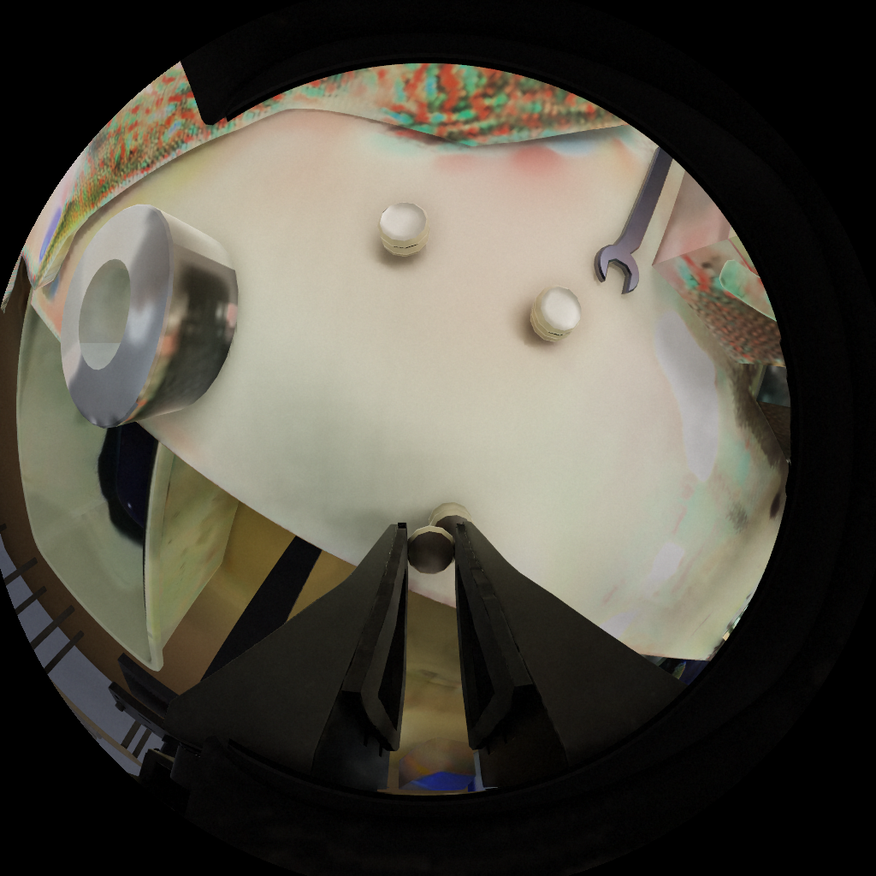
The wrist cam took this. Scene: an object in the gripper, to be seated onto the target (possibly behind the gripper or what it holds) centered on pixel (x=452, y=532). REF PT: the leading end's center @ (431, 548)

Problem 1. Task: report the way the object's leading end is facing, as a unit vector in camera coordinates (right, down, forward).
[-0.04, 0.05, 1.00]
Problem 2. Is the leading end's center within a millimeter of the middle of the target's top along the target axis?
no
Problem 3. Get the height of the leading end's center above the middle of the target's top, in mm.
9.3 mm
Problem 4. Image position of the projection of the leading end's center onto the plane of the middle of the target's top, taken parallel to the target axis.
(430, 534)
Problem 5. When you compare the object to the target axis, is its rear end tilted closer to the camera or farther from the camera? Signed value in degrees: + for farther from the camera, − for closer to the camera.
-15
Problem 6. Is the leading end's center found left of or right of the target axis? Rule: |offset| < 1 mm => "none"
left
